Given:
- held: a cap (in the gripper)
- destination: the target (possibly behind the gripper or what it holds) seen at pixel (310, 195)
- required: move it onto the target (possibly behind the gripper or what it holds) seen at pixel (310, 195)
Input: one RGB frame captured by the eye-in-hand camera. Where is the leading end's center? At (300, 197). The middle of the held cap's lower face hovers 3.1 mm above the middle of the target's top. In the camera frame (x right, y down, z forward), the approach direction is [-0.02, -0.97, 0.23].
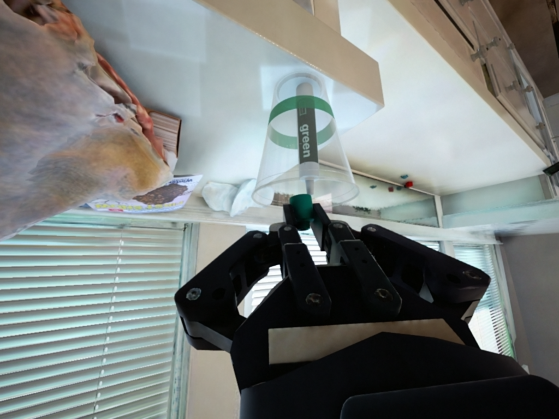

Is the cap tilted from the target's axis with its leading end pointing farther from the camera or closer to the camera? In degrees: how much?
Farther, 4°
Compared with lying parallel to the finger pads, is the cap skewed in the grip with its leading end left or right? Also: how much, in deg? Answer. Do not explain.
0°
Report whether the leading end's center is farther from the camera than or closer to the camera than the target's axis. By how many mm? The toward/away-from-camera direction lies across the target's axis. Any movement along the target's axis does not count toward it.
Can't tell exactly from this view: probably between 9.0 mm closer and 3.0 mm farther. A closer look or another angle would help.
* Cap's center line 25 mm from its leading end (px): (303, 227)
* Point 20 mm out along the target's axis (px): (311, 218)
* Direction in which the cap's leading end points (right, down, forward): [-0.07, -0.95, 0.30]
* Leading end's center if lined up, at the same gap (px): (310, 199)
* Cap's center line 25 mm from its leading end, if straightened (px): (301, 227)
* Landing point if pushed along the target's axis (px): (299, 193)
